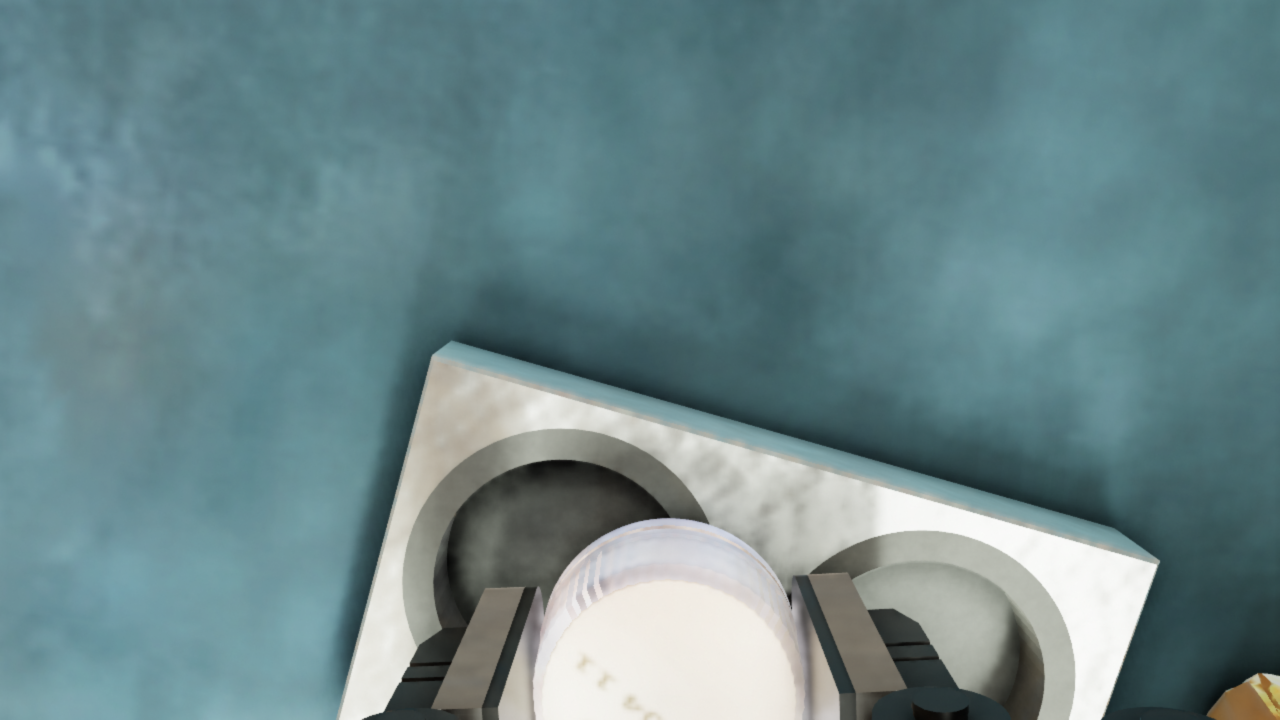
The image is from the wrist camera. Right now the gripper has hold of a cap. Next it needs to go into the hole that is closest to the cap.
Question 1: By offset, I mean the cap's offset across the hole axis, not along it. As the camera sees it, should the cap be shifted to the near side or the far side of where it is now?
the near side
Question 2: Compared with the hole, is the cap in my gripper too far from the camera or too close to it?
It's too far from the camera.
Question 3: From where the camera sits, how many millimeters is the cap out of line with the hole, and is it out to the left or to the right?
14.4 mm, to the right
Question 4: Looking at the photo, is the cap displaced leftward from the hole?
No
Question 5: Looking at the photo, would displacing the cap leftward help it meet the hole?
Yes
